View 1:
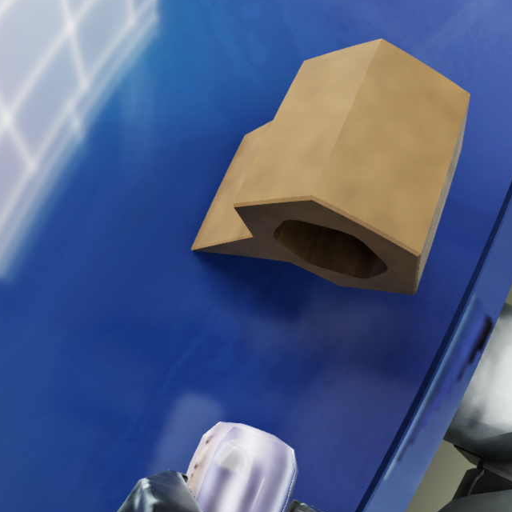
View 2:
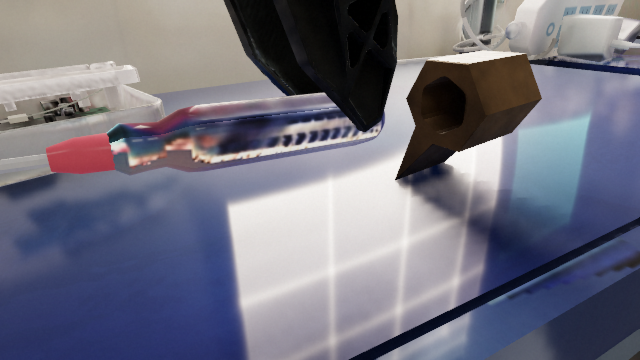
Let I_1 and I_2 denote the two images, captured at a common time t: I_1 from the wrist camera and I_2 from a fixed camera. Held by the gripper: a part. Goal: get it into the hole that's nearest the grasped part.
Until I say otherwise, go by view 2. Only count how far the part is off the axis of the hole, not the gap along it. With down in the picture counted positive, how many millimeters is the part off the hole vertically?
-3 mm
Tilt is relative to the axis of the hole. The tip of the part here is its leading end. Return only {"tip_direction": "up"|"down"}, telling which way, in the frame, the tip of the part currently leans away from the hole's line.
{"tip_direction": "down"}
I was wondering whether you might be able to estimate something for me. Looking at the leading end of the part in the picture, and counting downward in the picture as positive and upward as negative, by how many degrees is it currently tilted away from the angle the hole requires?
+4°
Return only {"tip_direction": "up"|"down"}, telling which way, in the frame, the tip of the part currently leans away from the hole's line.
{"tip_direction": "down"}
